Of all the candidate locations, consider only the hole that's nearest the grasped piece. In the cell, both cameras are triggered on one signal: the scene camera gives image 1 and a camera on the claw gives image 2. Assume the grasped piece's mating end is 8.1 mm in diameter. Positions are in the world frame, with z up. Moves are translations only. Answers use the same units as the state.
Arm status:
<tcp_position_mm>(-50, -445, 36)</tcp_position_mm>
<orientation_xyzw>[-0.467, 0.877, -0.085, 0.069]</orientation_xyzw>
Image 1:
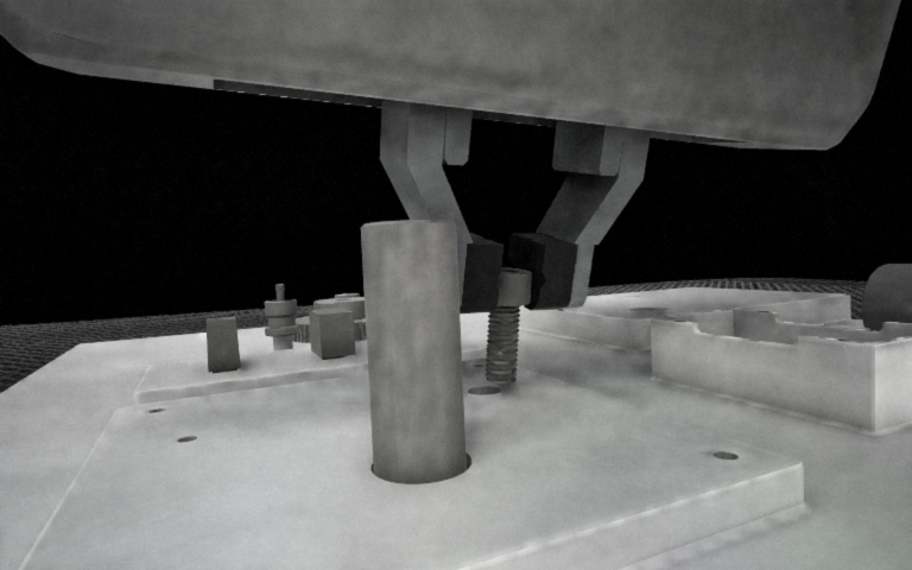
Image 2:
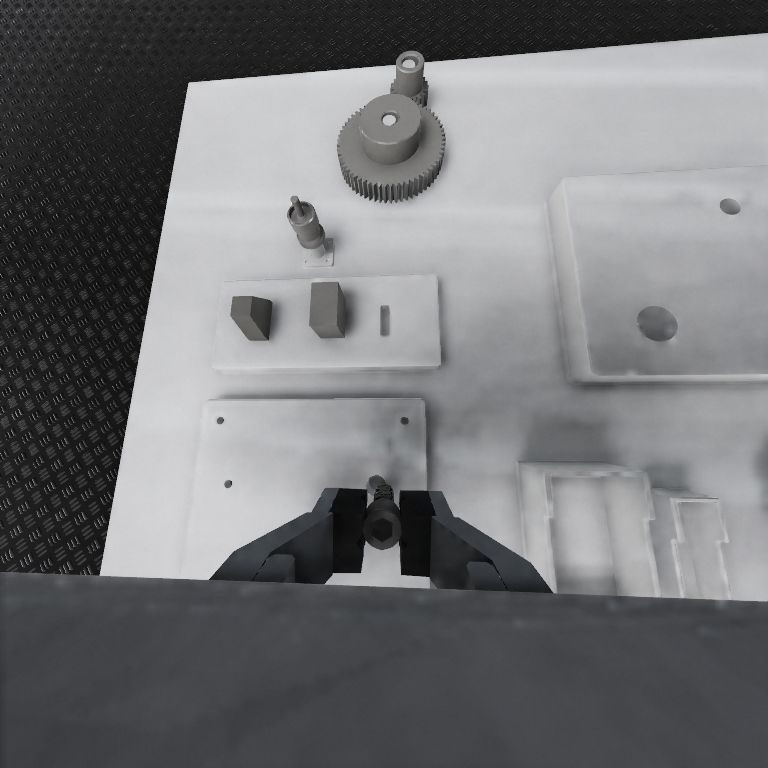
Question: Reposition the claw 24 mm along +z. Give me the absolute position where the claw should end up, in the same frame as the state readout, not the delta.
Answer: (-50, -445, 60)
